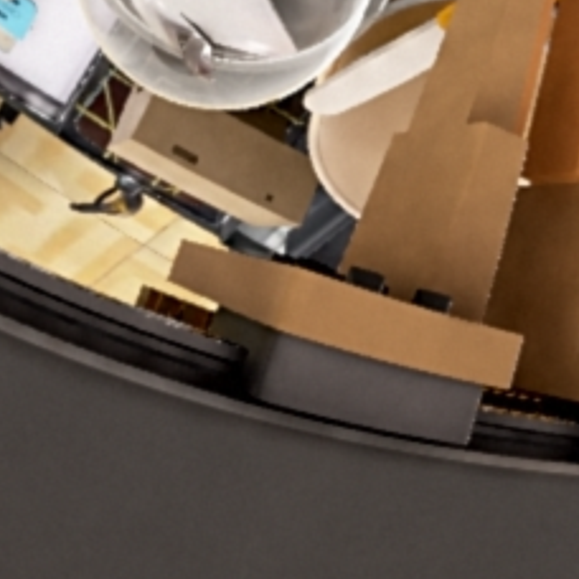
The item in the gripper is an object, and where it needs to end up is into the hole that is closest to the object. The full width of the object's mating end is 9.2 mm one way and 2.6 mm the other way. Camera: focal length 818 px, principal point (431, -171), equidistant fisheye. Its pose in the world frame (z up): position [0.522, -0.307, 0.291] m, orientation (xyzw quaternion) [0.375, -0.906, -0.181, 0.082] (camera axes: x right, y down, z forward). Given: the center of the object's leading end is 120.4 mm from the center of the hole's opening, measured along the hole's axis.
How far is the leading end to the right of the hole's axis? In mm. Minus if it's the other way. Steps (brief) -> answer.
Leading end at (312, 107), hole at (185, 154)
Gap along the axis ≈ 120.4 mm
Pushed straight in, it lands at (181, 149)
Its miss has a component of 4.1 px to the left
Scale that way ≈ 2.78 px/mm
Offset = 4.1 / 2.78 = 1.5 mm
Answer: -1.5
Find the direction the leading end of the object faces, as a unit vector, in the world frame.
[-0.10, 0.92, -0.38]
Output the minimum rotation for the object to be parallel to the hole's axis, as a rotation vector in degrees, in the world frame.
[-10, 0, 2]
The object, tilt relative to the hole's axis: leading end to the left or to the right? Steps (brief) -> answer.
Leading end at (312, 107)
30 mm back along its center line: (388, 65)
If it were straight, that would be at (374, 85)
The difference has a component of 14.8 px to the right
At about 4.78 px/mm, that's 14.8 / 4.78 = 3.1 mm
Its tail end leans asin(3.1 / 30) = 6° that way, so its leading end points to the left
Answer: left
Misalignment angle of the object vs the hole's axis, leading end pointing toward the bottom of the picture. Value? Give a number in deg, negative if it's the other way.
8
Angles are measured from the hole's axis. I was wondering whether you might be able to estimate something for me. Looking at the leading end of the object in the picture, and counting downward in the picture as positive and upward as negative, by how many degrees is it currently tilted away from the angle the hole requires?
+8°
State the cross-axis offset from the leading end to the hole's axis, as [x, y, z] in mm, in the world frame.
[-2.0, 0.2, 0.8]
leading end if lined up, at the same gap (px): (318, 114)
